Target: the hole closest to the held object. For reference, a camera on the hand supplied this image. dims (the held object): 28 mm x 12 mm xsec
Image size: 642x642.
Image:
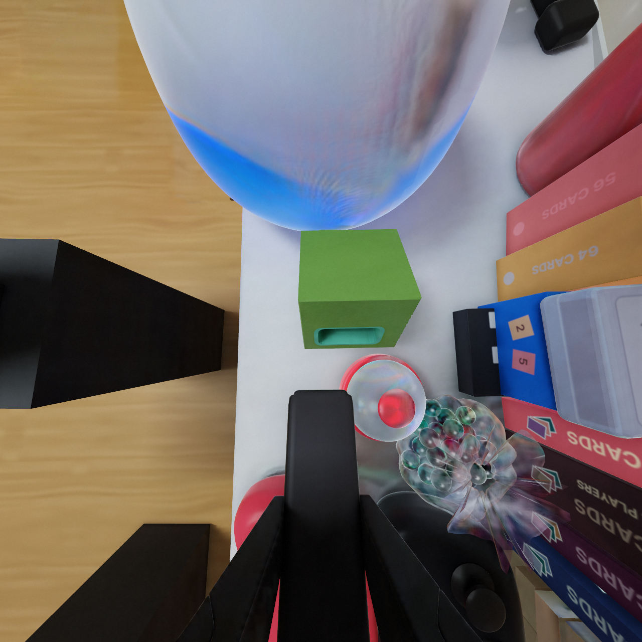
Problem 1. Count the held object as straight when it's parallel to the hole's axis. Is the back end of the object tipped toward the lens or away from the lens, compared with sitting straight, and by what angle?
Away from the lens, 8°
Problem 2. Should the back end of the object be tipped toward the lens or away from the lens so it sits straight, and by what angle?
Toward the lens, 8°
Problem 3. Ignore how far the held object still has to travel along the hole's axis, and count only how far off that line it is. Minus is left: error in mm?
-15.3 mm
